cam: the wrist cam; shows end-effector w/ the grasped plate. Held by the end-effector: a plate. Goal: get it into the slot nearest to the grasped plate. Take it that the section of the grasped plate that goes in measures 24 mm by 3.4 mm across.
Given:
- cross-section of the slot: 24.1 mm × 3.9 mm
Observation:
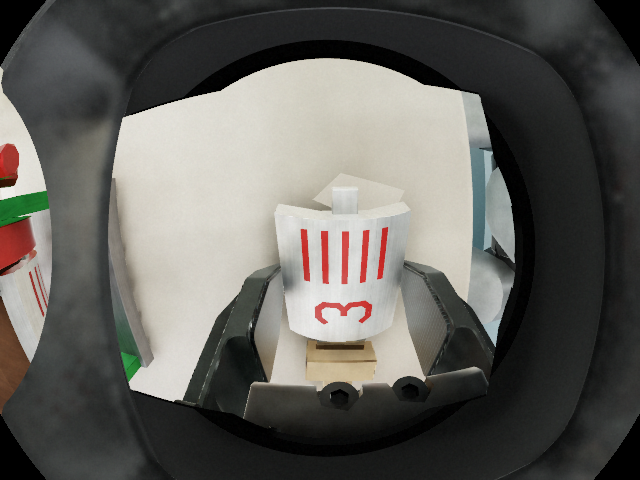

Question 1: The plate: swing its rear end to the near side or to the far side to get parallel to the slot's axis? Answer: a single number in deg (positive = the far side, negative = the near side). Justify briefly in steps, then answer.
If it were straight, the plate would be seen about 52° from end-on
It's seen about 39° from end-on
Its rear end leans 52 - 39 = 13° to the near side, so its leading end points to the far side
=> 13
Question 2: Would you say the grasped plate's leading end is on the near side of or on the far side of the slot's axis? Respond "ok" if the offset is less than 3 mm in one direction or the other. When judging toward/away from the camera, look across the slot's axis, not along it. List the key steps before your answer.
Leading end at [341, 342], slot at [340, 347]
Gap along the axis ≈ 1.6 mm
Pushed straight in, it lands at [340, 344]
Its miss has a component of 2.5 px to the far side
Scale that way ≈ 1.21 px/mm
Offset = 2.5 / 1.21 = 2.1 mm
=> ok
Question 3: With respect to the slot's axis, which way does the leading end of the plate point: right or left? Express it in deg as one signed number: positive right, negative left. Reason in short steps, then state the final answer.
Leading end at [341, 342]
50 mm back along its center line: [344, 258]
If it were straight, that would be at [350, 246]
The difference has a component of 5.0 px left
At about 2.48 px/mm, that's 5.0 / 2.48 = 2.0 mm
Its rear end leans asin(2.0 / 50) = 2° that way, so its leading end points right
=> 2
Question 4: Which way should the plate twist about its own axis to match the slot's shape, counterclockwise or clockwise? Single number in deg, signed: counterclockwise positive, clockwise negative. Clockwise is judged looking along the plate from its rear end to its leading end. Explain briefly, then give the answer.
Across its leading end, its midline runs from [317, 342] to [364, 341]
Matched to the slot, that would run from [317, 343] to [364, 340]
So it's rolled about 1° clockwise
=> 1
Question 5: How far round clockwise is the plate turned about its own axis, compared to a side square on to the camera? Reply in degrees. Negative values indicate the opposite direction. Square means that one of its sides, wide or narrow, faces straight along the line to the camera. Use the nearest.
-5
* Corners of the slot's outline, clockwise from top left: [316, 344], [363, 344], [365, 349], [316, 349]
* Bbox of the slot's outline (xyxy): [316, 344, 365, 349]
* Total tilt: 14°
